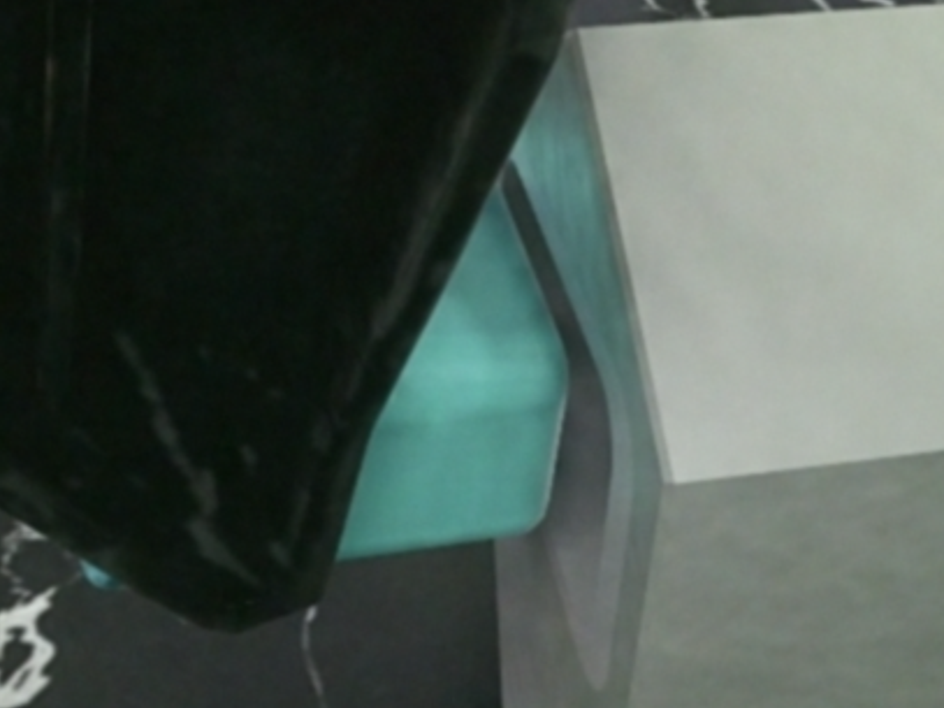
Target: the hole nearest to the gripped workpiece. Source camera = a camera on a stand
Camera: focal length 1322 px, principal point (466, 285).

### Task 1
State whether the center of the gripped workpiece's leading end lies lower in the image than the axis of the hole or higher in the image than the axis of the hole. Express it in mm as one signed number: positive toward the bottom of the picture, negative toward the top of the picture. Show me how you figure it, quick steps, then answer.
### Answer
Leading end at (515, 325), hole at (544, 380)
Gap along the axis ≈ 1.5 mm
Pushed straight in, it lands at (529, 324)
Its miss has a component of 57.1 px toward the top of the picture
Scale that way ≈ 9.59 px/mm
Offset = 57.1 / 9.59 = 6.0 mm
=> -6.0
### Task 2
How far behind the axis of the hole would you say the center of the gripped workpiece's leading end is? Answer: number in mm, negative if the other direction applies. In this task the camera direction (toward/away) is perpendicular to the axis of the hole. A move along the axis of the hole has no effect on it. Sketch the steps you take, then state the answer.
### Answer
Leading end at (515, 325), hole at (544, 380)
Gap along the axis ≈ 1.5 mm
Pushed straight in, it lands at (529, 324)
Its miss has a component of 8.6 px away from the viewer
Scale that way ≈ 1.97 px/mm
Offset = 8.6 / 1.97 = 4.4 mm
=> 4.4
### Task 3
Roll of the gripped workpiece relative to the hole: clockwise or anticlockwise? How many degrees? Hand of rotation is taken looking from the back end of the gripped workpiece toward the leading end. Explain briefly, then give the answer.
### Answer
Across its leading end, its midline runs from (504, 408) to (527, 234)
Matched to the hole, that would run from (505, 411) to (526, 231)
So it's rolled about 2° clockwise
=> clockwise, 2 degrees
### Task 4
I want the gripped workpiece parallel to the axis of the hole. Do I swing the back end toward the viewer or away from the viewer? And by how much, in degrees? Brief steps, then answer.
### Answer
Leading end at (515, 325)
10 mm back along its center line: (423, 333)
If it were straight, that would be at (422, 335)
The difference has a component of 0.6 px toward the viewer
At about 1.2 px/mm, that's 0.6 / 1.2 = 0.5 mm
Its back end leans asin(0.5 / 10) = 3° that way, so its leading end points away from the viewer
=> away, 3 degrees
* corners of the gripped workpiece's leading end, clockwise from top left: (484, 129), (581, 365), (549, 543), (468, 297)
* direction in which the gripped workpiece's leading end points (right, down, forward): [0.97, -0.08, 0.21]
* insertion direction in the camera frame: [0.98, -0.10, 0.16]
